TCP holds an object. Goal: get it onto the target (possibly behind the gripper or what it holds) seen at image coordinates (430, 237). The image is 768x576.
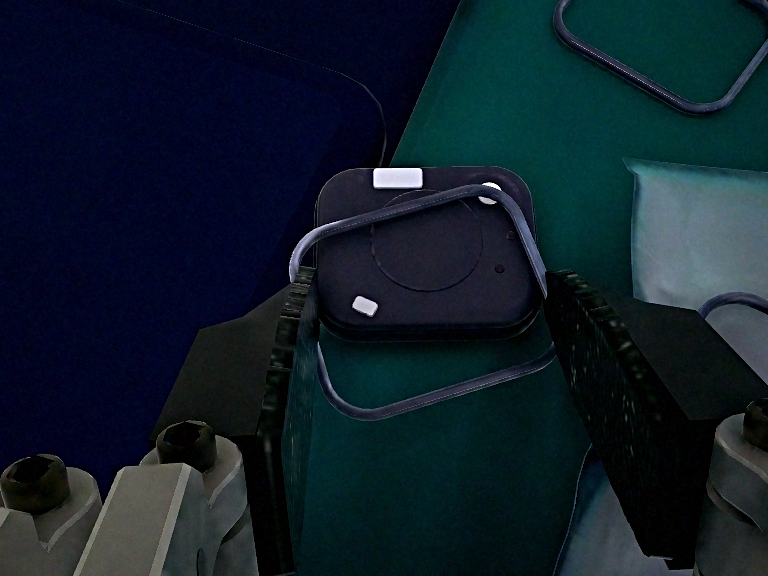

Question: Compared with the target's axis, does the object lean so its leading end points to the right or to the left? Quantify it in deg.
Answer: left, 0.3°
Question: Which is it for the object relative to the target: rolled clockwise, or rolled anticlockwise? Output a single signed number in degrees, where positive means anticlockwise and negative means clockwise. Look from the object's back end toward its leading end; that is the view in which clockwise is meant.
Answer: 18.6
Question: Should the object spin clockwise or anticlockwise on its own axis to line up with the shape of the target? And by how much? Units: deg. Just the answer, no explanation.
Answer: clockwise, 18.6°
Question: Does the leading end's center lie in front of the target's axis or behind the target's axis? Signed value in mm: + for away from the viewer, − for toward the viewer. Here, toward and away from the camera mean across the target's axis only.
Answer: -12.3
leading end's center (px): (425, 298)
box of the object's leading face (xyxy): [290, 190, 564, 419]
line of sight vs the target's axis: 26.3°
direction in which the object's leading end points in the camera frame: [0.01, 0.36, 0.93]
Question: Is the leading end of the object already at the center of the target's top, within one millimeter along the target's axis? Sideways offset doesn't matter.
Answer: yes
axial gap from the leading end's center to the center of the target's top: 0.6 mm
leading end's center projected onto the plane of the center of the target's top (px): (424, 299)
